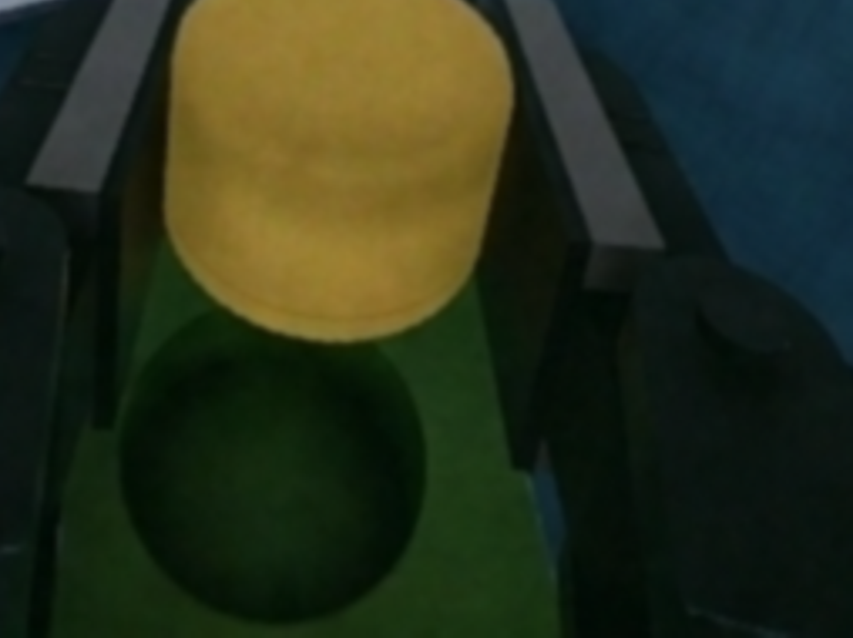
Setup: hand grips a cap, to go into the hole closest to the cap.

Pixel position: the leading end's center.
[323, 196]
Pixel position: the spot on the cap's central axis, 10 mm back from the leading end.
[334, 117]
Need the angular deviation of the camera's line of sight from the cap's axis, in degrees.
43°
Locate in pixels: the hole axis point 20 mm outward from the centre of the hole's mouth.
[297, 316]
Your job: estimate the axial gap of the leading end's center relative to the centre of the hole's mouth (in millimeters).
33.1 mm
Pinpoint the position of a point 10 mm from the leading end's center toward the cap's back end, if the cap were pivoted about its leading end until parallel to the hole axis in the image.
[337, 118]
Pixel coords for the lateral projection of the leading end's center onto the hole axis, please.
[314, 223]
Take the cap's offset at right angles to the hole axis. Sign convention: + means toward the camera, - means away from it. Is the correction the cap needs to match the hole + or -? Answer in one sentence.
The correction is +.
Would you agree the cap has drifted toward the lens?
No
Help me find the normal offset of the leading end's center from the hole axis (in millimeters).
3.4 mm
